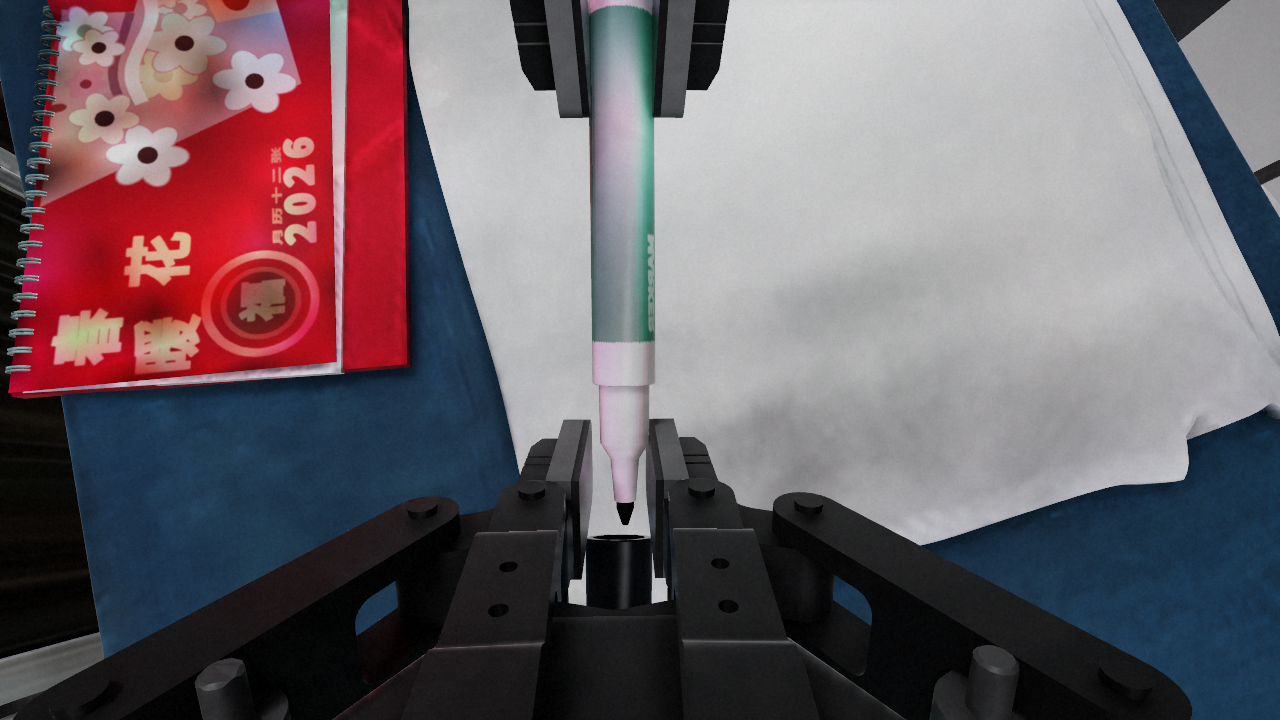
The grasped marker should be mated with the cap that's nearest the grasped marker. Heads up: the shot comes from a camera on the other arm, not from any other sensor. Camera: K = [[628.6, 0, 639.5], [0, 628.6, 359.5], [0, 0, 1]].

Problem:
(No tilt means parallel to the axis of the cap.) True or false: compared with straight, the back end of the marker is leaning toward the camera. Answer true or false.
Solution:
true
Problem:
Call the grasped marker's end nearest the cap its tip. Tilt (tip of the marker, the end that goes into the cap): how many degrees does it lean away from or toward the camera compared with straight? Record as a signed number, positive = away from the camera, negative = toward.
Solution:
15°
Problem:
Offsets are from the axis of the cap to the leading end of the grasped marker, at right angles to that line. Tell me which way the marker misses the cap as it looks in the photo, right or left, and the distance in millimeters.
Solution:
Right, 1.5 millimeters
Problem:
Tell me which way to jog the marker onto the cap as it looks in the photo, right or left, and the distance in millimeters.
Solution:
Left, 1.5 millimeters
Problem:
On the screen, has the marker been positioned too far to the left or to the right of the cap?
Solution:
It has been positioned too far to the right.
